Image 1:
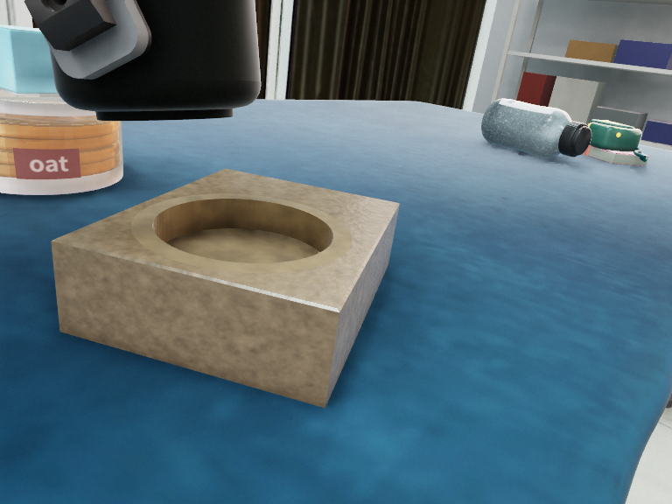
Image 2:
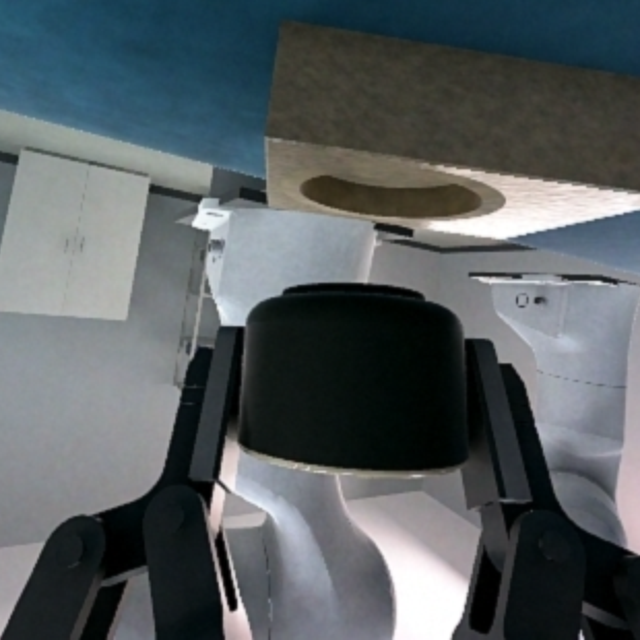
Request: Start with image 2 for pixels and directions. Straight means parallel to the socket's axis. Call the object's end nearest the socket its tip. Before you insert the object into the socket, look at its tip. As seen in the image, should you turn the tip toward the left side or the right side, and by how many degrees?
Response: The right side, 5 degrees
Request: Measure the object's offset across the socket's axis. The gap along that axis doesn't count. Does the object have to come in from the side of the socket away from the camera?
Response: No
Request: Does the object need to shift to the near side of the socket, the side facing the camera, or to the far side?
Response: far
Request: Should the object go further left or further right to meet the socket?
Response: right
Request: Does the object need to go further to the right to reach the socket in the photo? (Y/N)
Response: Y
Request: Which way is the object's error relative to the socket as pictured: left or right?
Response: Left
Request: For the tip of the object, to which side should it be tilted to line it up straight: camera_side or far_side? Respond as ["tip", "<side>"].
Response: ["tip", "camera_side"]
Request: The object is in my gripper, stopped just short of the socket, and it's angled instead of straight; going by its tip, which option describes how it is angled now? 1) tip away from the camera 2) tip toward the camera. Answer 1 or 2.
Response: 1
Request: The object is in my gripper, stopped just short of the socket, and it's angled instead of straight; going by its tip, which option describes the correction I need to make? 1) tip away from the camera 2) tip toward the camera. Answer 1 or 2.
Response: 2
